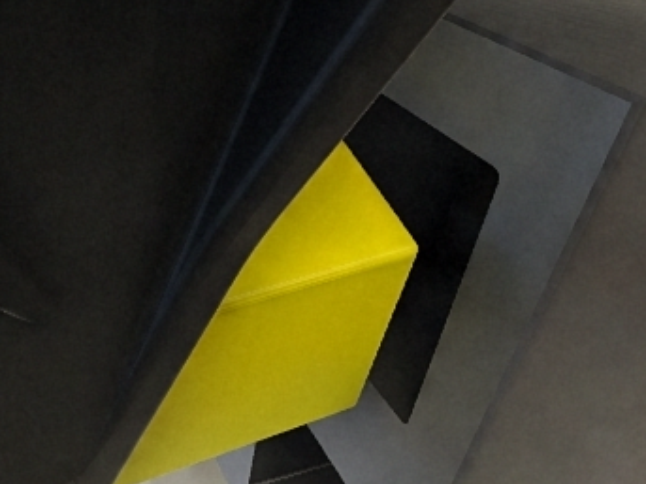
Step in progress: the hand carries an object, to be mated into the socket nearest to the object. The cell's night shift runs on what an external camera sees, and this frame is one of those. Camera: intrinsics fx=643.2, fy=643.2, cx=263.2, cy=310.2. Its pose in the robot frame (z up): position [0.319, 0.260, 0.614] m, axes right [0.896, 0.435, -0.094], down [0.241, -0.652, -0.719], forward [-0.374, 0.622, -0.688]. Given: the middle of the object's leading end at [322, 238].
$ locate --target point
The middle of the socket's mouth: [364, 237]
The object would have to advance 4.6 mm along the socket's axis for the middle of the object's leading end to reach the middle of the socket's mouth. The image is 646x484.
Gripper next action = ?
Tilt the object's back end 8° up in the image and 7° closer to the camera, pivoting on its leading end. Roll it 15° counterclockwise, as seen from its back end. Shift the object 1.5 mm closer to the camera. Then slide it straight in.
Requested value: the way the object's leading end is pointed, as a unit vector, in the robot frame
[0.65, 0.76, -0.07]
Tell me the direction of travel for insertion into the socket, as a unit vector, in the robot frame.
[0.62, 0.74, -0.25]
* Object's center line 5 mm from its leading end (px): [281, 250]
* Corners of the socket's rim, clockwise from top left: [324, 55], [502, 171], [406, 427], [285, 274]
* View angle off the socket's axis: 57°
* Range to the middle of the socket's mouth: 7.4 cm
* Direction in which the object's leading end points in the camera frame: [0.92, -0.28, 0.27]
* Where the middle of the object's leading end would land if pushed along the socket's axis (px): [356, 234]
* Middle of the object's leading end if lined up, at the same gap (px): [329, 242]
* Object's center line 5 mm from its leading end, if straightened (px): [282, 243]
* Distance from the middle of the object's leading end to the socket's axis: 1.6 mm
